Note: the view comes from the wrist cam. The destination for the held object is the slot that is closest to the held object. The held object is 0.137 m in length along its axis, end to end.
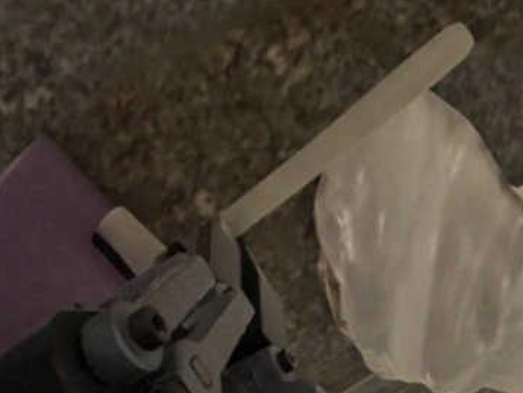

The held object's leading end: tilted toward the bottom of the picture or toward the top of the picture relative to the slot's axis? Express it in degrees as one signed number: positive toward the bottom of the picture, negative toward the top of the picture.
-1

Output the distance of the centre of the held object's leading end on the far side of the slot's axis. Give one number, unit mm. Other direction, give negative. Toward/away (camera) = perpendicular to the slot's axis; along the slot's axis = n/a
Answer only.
-10.7

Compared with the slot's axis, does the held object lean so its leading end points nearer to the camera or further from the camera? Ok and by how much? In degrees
Nearer, 1 degree

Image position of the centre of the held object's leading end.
x=148, y=287

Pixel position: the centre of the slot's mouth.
x=145, y=289

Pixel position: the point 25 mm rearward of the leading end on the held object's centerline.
x=207, y=242

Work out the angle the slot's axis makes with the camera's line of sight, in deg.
72 degrees

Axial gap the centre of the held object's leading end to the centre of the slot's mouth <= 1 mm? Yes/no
No

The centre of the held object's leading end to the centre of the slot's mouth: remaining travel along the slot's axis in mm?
4.9 mm

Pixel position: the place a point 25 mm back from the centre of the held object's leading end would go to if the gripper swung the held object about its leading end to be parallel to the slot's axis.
x=206, y=241

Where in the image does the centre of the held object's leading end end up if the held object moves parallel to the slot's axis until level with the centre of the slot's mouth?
x=137, y=295

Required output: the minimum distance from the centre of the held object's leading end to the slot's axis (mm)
10.7 mm
